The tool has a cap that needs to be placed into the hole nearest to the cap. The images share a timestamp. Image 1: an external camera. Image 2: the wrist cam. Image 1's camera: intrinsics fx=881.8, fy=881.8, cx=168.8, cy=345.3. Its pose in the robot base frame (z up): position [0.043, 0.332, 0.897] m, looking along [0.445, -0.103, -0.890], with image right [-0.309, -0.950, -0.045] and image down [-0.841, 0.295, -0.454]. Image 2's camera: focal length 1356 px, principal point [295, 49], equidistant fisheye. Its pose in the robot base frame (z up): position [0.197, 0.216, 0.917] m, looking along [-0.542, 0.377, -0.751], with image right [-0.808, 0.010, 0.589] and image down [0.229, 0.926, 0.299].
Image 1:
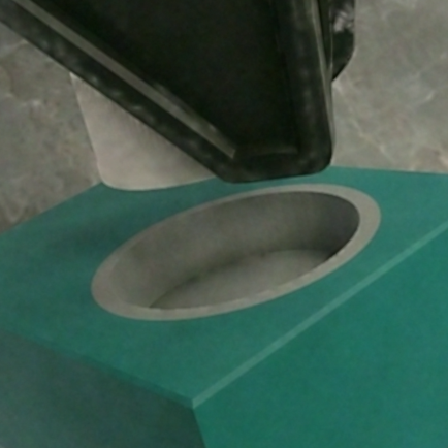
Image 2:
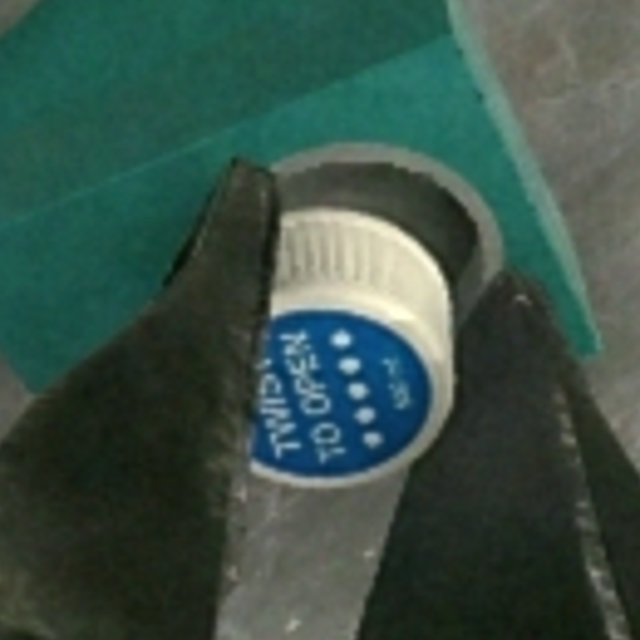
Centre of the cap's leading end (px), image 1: [214, 142]
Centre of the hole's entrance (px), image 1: [231, 244]
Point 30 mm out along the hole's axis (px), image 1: [165, 11]
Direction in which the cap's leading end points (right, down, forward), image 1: [0.28, 0.86, 0.44]
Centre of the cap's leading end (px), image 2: [322, 315]
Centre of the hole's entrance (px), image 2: [355, 272]
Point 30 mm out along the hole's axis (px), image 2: [361, 426]
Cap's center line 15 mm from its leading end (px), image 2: [320, 394]
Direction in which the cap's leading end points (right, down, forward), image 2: [0.03, -0.43, 0.90]
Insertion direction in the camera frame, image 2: [0.02, -0.44, 0.90]
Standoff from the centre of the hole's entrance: 12 mm
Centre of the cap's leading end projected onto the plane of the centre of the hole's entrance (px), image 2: [322, 257]
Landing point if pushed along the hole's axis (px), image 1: [238, 229]
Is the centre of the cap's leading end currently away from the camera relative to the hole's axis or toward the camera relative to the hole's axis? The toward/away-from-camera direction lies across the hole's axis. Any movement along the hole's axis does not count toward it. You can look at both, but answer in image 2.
Toward
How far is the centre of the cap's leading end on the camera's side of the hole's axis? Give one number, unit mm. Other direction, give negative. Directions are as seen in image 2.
2
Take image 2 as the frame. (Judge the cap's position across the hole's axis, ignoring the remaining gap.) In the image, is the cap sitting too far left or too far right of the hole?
Left
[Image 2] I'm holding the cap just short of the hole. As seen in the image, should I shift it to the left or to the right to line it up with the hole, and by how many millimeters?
To the right, 4 mm
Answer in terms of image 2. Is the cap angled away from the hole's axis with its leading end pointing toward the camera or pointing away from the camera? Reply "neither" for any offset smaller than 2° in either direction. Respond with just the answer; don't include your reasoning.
neither
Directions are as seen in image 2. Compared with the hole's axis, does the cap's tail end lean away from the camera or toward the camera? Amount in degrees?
Toward, 1°
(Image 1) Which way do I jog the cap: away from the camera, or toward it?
toward
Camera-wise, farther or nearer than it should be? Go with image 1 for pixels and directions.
Farther
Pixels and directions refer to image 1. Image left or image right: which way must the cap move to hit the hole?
Image left
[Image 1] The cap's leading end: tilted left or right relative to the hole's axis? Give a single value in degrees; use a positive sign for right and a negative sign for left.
0
